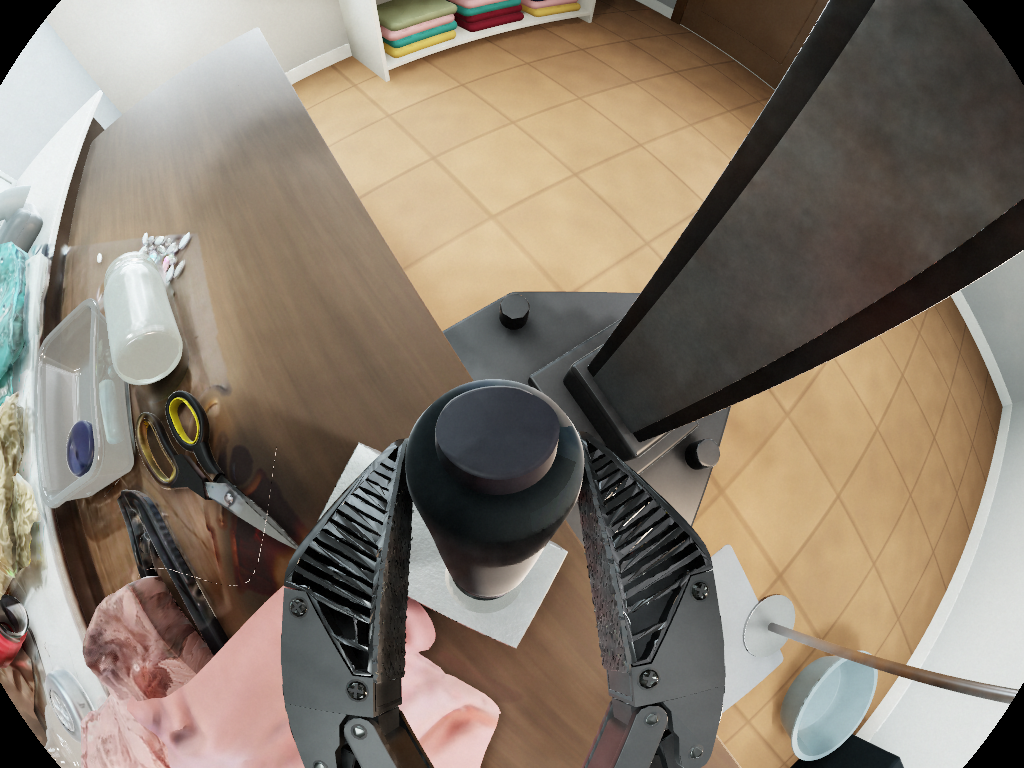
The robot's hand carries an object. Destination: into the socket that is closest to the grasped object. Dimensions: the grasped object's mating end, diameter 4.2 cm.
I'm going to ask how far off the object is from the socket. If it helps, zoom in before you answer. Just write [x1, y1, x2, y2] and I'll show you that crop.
[190, 248, 710, 768]
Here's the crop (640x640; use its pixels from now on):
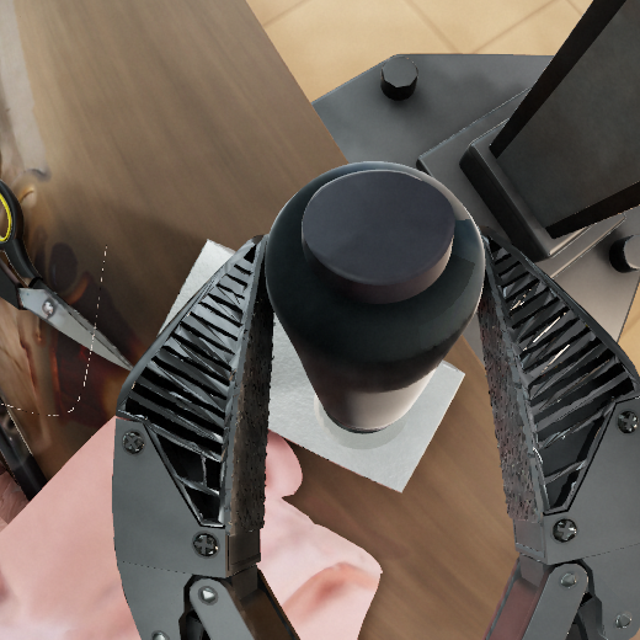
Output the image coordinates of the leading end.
x=366, y=389
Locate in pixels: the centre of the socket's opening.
x=362, y=405
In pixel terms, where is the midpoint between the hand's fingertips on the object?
x=371, y=227
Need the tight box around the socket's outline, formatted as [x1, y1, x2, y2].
[313, 358, 410, 449]
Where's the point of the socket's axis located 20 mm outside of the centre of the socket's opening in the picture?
x=361, y=414
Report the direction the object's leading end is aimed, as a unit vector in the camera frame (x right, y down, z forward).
[-0.07, 0.64, 0.77]
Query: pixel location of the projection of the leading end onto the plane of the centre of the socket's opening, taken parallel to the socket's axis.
x=366, y=385
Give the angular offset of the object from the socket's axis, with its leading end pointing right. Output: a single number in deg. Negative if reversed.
-1
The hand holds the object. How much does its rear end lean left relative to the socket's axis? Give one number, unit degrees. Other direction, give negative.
-1
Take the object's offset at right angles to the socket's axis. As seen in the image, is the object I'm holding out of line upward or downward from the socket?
upward
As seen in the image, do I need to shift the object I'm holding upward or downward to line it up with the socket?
downward
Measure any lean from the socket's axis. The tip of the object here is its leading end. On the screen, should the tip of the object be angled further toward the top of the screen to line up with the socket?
Yes
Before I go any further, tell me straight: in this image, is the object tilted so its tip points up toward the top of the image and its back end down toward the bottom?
No
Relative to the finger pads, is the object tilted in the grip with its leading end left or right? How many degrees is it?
4° left
